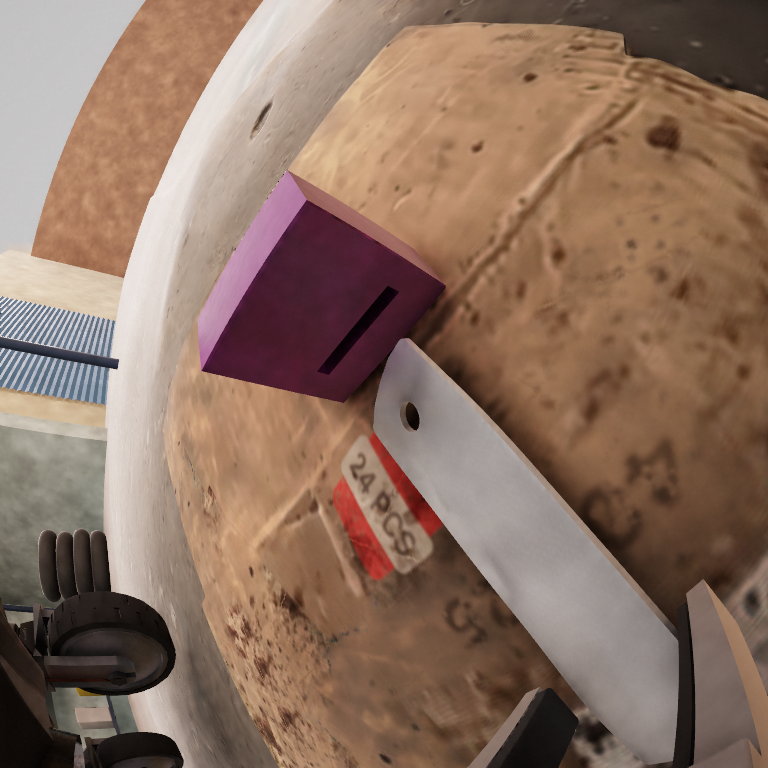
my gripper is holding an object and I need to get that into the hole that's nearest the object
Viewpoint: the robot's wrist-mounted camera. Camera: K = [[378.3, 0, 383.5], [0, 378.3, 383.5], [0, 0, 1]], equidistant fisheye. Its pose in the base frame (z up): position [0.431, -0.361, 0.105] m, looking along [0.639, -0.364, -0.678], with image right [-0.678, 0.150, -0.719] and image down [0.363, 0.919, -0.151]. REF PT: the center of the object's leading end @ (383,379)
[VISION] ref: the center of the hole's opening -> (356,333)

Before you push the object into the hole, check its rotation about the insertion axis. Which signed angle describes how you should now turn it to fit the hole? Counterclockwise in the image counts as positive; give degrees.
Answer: -23°

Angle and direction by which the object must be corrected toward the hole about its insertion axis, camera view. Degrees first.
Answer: 23° clockwise

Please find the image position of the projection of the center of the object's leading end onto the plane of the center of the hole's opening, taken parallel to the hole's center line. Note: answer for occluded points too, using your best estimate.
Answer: (361,337)

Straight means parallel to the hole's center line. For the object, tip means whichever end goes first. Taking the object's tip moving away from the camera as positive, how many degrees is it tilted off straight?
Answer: 4°

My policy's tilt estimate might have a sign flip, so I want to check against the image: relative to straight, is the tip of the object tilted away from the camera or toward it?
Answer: The tip is tilted away from the camera.

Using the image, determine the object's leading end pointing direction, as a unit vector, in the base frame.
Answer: [0.51, -0.86, 0.03]

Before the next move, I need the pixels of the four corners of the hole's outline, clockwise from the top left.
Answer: (387,285), (399,291), (328,374), (316,371)

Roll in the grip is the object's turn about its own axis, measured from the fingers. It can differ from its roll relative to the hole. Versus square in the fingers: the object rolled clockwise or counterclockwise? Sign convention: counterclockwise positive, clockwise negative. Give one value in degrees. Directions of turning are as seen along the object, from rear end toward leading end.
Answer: 22

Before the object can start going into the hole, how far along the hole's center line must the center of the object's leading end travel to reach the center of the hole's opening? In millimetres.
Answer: 17.6 mm

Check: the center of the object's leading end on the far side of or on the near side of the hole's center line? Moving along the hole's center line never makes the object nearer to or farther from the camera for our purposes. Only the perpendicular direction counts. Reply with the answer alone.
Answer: Far side

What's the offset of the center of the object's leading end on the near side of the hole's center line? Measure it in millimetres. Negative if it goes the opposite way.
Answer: -2.9

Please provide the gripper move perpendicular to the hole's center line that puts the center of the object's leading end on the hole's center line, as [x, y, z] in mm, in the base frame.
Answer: [-1.0, -0.4, 2.8]

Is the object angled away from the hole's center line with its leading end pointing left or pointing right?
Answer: Left

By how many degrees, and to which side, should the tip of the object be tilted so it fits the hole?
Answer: 9° to the right

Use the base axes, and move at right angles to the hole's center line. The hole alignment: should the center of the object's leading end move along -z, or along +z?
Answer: +z

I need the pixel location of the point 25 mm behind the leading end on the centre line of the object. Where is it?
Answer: (435,442)

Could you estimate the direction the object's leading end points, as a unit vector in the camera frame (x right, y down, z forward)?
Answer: [-0.50, -0.61, 0.62]
